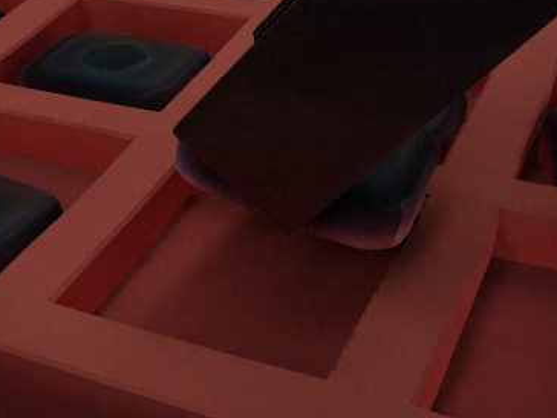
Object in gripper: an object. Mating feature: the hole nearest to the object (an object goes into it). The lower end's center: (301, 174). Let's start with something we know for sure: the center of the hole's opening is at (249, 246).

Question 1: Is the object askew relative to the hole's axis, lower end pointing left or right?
Left
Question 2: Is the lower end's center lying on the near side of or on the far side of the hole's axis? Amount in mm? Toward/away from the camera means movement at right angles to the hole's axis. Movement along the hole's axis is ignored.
Far side, 12 mm
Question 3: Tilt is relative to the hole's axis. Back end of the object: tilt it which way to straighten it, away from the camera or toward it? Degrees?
Away from the camera, 4°
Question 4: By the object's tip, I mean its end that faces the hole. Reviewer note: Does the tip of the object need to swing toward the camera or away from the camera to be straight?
The tip needs to swing 4° toward the camera.
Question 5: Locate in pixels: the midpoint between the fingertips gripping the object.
(272, 122)
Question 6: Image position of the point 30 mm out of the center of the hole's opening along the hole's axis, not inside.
(251, 115)
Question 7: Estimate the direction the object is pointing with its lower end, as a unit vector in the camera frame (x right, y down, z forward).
[-0.09, 0.82, 0.56]
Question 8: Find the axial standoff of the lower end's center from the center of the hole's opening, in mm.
10 mm
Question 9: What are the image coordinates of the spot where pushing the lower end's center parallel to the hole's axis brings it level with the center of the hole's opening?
(299, 215)
